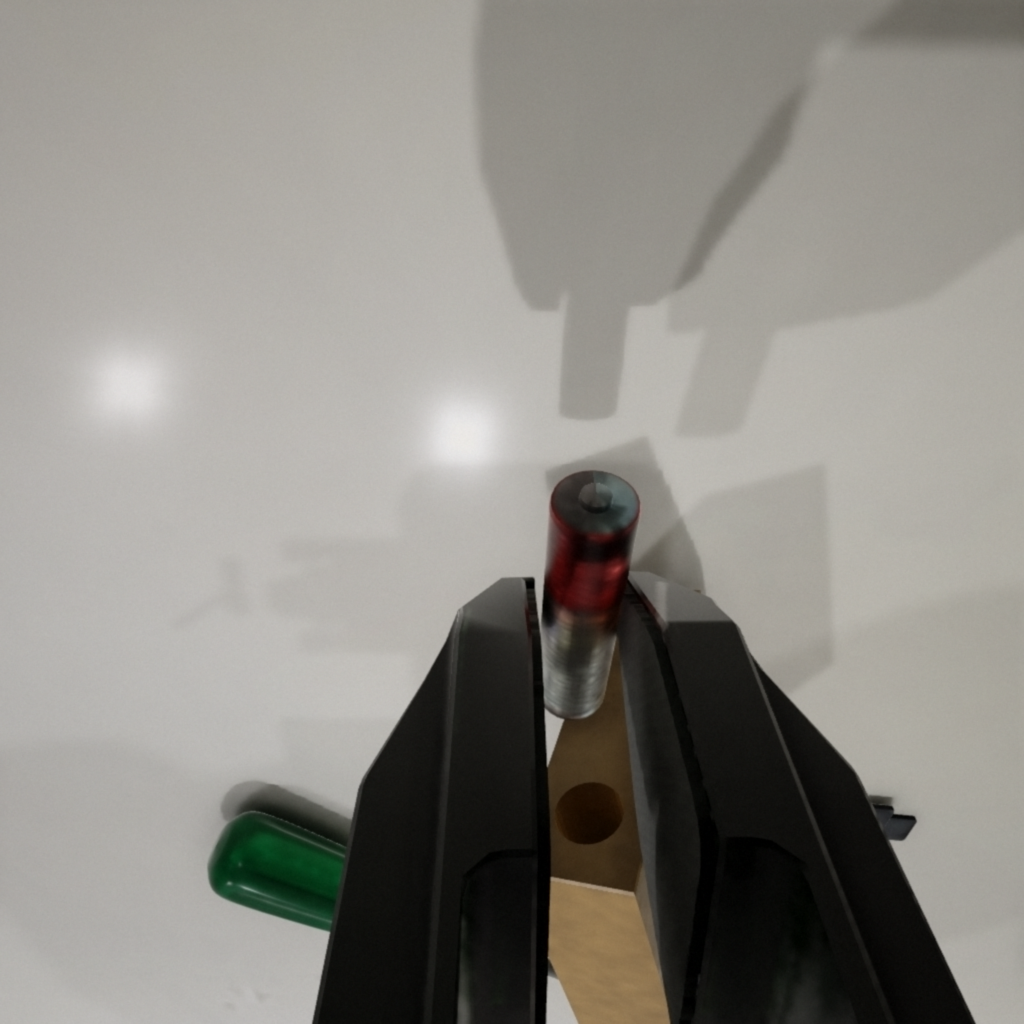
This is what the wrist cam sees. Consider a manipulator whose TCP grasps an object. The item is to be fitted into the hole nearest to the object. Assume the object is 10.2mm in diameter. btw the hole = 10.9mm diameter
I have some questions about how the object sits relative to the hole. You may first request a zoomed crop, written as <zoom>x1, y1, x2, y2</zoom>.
<zoom>270, 380, 810, 920</zoom>
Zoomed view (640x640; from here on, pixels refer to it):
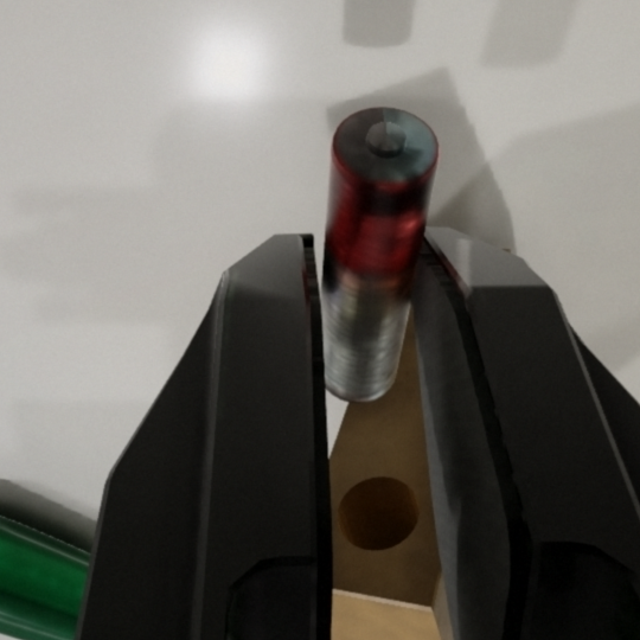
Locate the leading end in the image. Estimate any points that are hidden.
(355, 369)
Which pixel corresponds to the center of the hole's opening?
(377, 512)
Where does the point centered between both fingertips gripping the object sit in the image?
(365, 256)
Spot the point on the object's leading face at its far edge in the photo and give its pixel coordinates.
(346, 334)
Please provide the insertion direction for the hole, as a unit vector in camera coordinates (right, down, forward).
[0.25, 0.80, 0.54]
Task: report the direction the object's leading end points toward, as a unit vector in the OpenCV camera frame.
[-0.01, 0.66, 0.75]
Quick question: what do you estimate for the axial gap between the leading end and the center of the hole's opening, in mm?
17.7
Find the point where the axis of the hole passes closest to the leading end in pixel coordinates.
(349, 424)
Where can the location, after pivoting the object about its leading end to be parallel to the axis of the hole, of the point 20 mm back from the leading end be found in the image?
(320, 252)
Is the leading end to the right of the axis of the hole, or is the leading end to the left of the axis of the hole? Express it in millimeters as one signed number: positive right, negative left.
+2.8
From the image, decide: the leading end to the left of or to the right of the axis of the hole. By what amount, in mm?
2.8 mm right
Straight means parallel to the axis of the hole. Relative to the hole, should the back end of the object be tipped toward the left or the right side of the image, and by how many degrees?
Toward the left side, 12 degrees
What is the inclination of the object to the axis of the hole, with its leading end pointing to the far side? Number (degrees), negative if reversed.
+17
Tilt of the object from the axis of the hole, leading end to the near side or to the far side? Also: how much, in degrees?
17 degrees to the far side
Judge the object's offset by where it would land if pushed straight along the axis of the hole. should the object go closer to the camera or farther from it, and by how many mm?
closer to the camera, 8.2 mm
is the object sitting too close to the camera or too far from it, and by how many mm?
too far from the camera, 8.2 mm
